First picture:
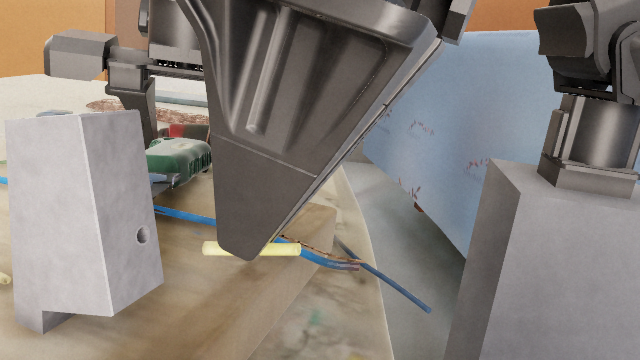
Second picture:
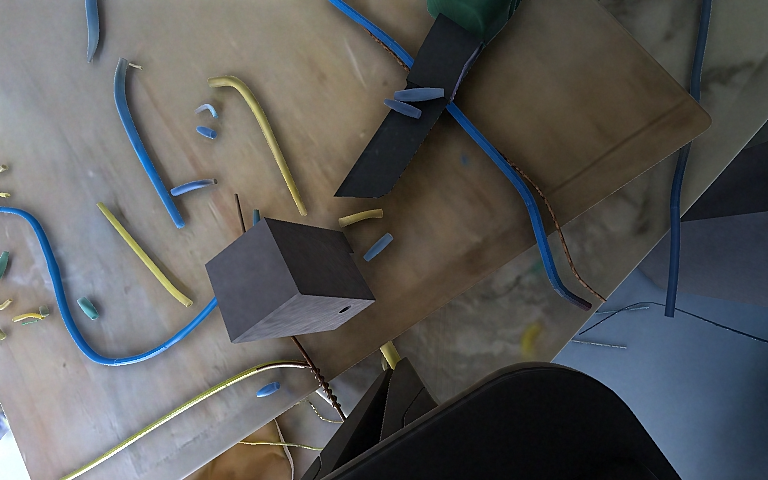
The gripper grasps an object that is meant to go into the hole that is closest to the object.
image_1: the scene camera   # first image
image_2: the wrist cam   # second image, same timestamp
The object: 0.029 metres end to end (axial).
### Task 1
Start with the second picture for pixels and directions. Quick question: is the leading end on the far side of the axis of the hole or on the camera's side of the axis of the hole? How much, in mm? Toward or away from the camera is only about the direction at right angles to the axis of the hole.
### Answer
3.0 mm to the far side
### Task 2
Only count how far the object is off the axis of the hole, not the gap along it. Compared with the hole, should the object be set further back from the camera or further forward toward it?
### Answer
Further forward
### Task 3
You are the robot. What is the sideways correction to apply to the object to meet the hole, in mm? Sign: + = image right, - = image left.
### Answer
-6.2 mm
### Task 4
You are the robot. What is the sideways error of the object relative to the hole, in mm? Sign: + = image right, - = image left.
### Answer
+6.2 mm
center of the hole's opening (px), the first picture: (142, 235)
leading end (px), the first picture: (205, 248)
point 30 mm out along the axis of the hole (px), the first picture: (236, 237)
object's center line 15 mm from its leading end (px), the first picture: (253, 248)
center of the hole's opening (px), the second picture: (345, 309)
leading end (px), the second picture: (385, 344)
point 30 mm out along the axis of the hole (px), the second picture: (389, 391)
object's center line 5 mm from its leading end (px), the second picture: (392, 357)
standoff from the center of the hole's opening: 17.0 mm
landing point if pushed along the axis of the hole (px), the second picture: (361, 301)
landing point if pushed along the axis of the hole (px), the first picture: (155, 246)
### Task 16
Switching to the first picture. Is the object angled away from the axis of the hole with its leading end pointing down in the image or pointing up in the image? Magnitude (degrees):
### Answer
1° down
